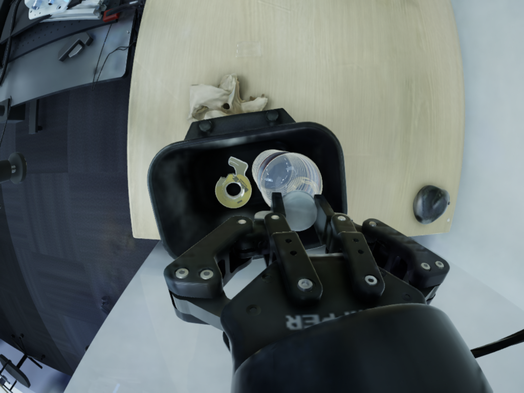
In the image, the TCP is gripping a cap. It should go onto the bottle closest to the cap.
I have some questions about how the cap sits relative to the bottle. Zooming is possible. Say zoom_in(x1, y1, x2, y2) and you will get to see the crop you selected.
zoom_in(240, 160, 340, 260)
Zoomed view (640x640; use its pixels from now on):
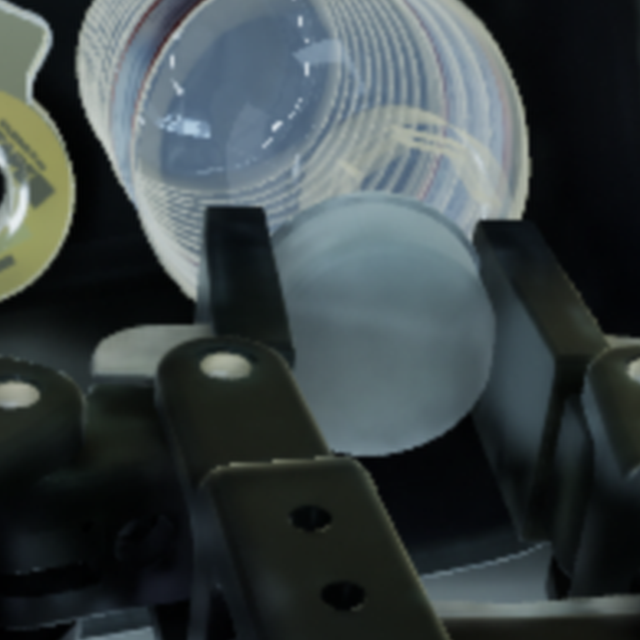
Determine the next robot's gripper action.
Swing the cap's rear end 6 degrees right and 10 degrees up in the image, pivoting on its leading end. Shift the cap 11.5 mm right and 6.4 mm up in the image. Then push it straight on.
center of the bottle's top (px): (421, 221)
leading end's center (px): (364, 306)
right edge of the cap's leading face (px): (485, 307)
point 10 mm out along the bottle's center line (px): (445, 239)
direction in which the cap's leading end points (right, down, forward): [0.00, -0.39, 0.92]
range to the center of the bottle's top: 18.9 cm
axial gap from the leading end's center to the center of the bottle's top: 15.9 mm
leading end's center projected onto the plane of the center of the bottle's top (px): (332, 272)
